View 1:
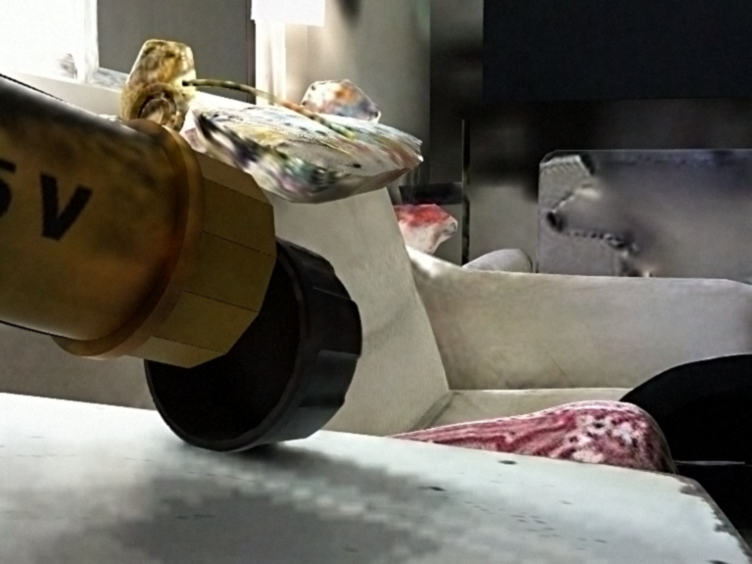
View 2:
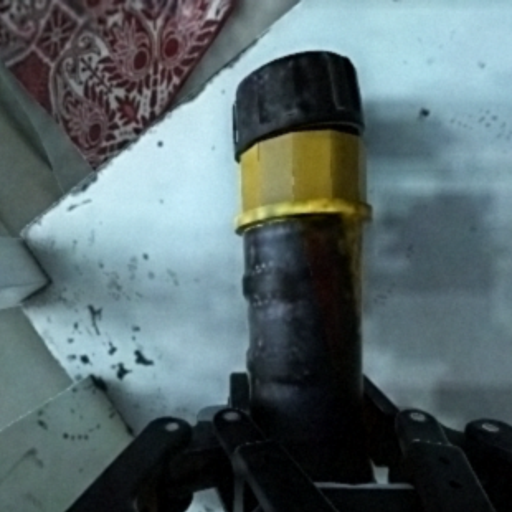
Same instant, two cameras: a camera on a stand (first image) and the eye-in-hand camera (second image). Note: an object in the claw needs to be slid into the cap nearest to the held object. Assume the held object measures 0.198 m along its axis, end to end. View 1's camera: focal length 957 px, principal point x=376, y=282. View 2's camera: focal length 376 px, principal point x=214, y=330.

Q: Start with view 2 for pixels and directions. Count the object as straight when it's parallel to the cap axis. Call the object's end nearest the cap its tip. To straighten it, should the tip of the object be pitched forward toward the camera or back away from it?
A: The tip should be pitched forward toward the camera.
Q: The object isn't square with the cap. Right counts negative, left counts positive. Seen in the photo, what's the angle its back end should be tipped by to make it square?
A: -5°
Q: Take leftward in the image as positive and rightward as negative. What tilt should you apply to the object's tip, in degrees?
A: 5°
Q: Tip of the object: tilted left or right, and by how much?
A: Right by 5°
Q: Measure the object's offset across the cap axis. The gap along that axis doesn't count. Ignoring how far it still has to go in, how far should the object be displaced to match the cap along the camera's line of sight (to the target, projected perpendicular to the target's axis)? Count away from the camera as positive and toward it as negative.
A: +15 mm
